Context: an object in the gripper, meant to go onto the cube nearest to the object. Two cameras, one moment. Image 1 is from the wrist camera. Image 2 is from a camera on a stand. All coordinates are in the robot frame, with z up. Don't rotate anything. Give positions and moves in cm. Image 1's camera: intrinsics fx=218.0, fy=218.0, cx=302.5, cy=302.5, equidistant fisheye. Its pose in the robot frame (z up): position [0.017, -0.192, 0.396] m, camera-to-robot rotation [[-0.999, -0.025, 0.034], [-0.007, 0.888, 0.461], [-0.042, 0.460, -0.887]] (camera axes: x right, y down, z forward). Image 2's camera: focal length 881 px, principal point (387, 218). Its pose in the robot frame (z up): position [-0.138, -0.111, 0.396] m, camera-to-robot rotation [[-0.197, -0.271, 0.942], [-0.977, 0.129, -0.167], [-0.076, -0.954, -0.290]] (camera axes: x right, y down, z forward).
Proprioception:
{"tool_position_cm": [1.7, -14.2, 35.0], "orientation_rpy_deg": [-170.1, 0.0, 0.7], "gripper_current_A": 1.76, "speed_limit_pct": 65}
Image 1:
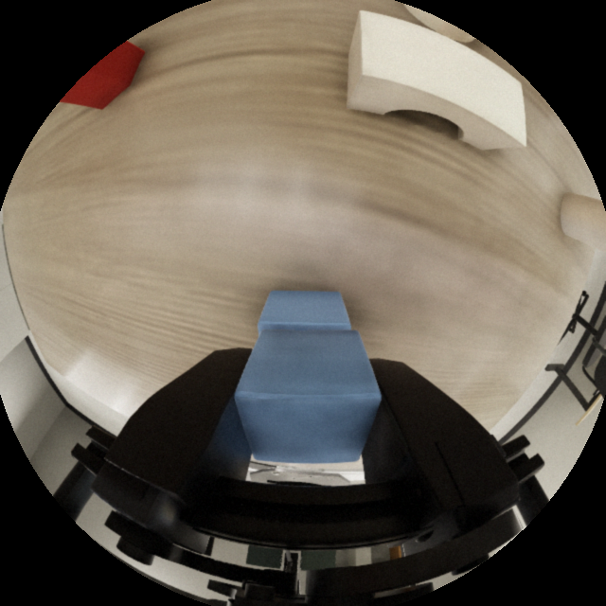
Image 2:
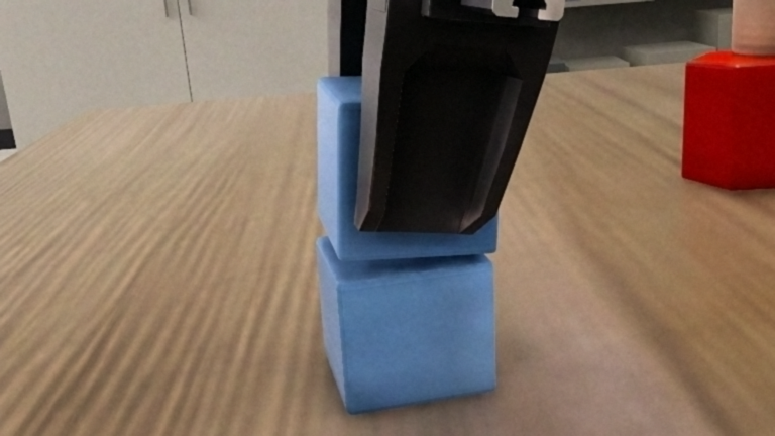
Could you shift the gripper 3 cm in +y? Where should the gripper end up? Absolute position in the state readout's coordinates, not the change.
[1.7, -11.2, 35.0]
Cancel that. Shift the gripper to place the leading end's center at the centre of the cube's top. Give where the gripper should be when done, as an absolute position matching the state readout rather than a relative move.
[1.9, -14.2, 34.7]
